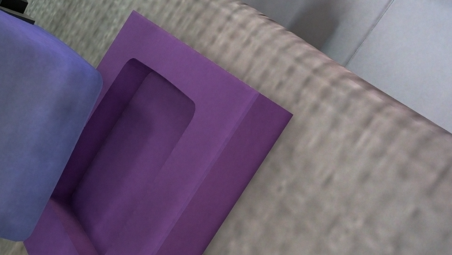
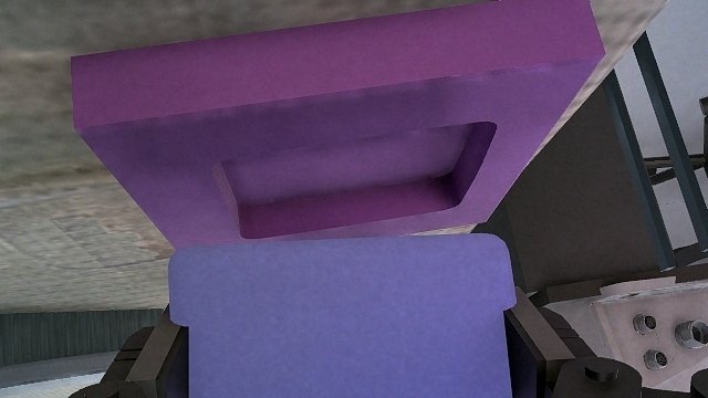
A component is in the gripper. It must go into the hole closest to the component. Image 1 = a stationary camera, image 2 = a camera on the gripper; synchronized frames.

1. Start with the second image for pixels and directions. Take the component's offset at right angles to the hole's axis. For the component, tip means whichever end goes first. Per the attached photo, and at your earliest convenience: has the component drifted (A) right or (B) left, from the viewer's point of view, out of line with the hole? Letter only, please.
B

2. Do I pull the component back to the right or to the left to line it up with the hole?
right

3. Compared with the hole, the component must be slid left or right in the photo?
Right

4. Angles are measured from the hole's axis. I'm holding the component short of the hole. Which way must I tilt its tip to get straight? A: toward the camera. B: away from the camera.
B

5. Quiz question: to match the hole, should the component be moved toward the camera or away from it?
Away from it

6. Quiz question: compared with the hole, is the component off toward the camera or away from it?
Toward it

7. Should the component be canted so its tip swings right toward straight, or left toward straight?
Left

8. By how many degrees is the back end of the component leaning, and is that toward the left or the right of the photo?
7°, toward the left.

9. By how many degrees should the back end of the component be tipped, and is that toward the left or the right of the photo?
7°, toward the right.
